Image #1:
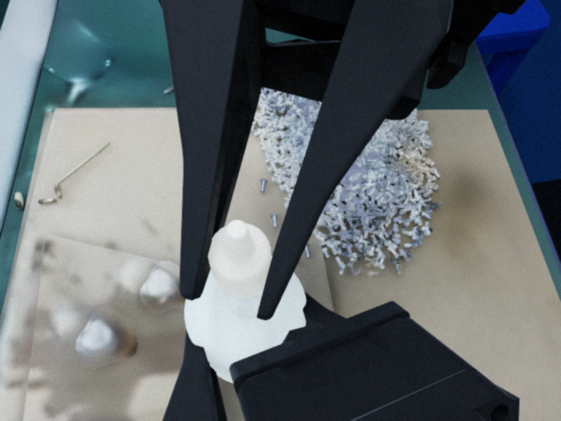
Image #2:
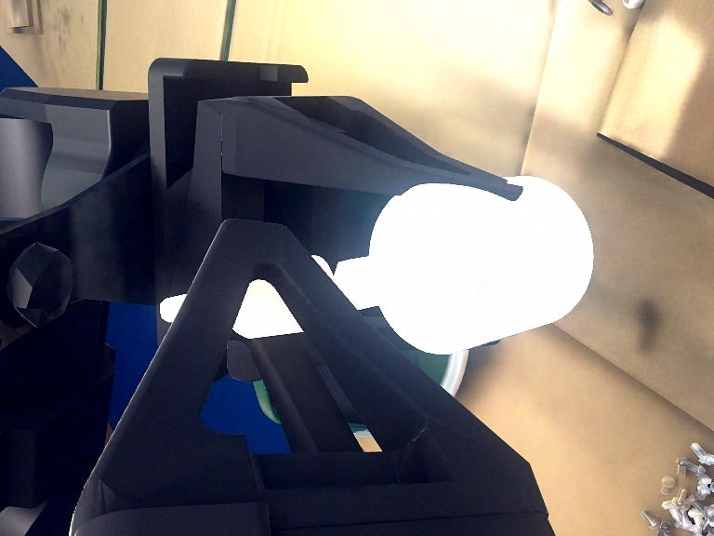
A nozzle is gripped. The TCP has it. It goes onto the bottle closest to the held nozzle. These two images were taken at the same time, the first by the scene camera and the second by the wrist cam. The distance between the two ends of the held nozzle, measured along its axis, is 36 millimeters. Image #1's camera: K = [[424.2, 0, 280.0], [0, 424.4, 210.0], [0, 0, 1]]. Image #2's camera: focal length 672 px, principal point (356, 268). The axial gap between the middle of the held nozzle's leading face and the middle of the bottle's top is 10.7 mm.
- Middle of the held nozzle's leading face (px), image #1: (241, 270)
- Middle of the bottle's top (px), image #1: (246, 286)
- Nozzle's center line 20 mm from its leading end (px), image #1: (241, 252)
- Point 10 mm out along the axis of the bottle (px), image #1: (246, 277)
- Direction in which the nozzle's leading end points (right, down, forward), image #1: [-0.08, 0.36, 0.93]
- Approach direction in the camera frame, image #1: [-0.07, 0.45, 0.89]
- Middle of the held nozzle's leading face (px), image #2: (317, 292)
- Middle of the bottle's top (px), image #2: (348, 285)
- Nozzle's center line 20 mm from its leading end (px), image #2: (236, 302)
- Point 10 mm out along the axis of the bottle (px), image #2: (314, 292)
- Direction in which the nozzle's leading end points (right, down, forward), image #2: [0.84, -0.09, 0.53]
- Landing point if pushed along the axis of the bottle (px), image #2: (354, 285)
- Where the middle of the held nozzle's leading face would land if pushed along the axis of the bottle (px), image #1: (241, 281)
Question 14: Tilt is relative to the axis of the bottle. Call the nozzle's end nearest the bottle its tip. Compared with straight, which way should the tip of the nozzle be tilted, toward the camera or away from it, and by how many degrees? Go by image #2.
Away from the camera, 4°
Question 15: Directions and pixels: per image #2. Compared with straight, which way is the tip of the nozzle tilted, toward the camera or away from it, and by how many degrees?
Toward the camera, 4°
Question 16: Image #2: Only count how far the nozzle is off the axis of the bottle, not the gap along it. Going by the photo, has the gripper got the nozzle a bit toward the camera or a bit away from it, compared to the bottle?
A bit toward the camera, 2 mm.
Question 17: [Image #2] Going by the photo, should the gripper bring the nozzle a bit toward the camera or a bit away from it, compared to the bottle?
A bit away from the camera, 2 mm.
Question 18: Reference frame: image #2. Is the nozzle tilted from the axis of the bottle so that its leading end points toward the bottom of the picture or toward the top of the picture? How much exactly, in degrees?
4° down
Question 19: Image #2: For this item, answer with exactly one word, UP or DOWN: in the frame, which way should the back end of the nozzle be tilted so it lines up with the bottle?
DOWN
